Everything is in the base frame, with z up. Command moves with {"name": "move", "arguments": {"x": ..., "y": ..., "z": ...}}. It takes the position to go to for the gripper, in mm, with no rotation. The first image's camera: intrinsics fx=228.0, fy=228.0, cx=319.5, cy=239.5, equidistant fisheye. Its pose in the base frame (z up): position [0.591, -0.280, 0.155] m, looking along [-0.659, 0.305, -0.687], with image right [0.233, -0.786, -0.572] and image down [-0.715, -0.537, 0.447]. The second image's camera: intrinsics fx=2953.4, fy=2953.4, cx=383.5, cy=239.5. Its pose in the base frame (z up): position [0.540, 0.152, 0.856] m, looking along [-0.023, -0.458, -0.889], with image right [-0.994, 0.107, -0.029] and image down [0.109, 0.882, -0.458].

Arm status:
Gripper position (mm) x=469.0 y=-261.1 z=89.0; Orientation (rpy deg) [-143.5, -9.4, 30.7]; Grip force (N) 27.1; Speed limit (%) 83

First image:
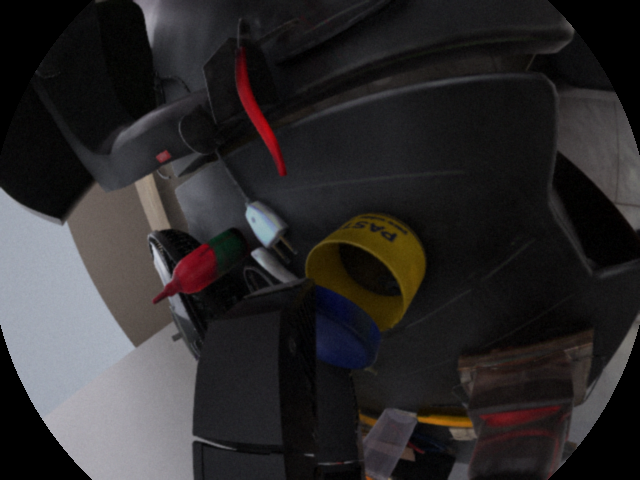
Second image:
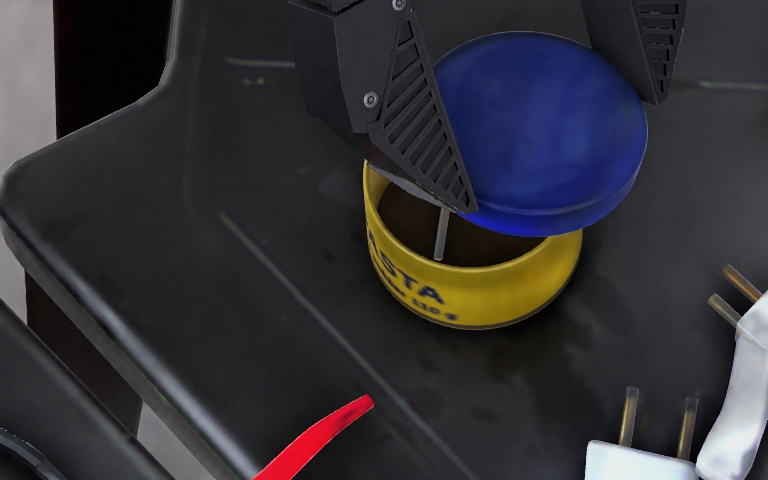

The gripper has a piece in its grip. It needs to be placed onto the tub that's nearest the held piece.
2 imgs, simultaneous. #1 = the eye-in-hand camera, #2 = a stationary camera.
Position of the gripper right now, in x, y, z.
x=469.0 y=-261.1 z=89.0

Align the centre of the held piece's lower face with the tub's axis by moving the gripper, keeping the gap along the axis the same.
{"name": "move", "arguments": {"x": 485.4, "y": -262.3, "z": 89.0}}

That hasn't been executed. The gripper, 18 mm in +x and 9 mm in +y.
{"name": "move", "arguments": {"x": 487.0, "y": -252.1, "z": 89.0}}

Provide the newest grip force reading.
27.1 N
